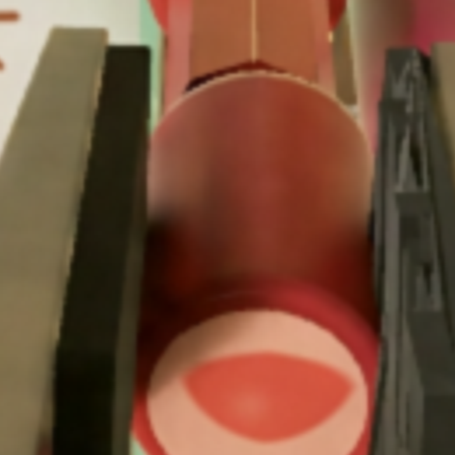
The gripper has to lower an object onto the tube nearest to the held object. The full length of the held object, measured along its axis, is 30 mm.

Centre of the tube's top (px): (251, 137)
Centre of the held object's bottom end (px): (258, 172)
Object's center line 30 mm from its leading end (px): (257, 402)
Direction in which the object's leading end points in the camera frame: [0.06, -0.44, 0.90]
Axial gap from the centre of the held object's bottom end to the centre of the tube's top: 1 mm
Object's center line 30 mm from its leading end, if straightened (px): (264, 406)
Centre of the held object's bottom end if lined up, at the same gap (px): (251, 145)
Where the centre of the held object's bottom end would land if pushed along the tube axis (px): (258, 164)
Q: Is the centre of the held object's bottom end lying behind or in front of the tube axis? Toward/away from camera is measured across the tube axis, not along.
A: Behind
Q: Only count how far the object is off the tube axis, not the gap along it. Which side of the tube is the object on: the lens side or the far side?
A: the far side
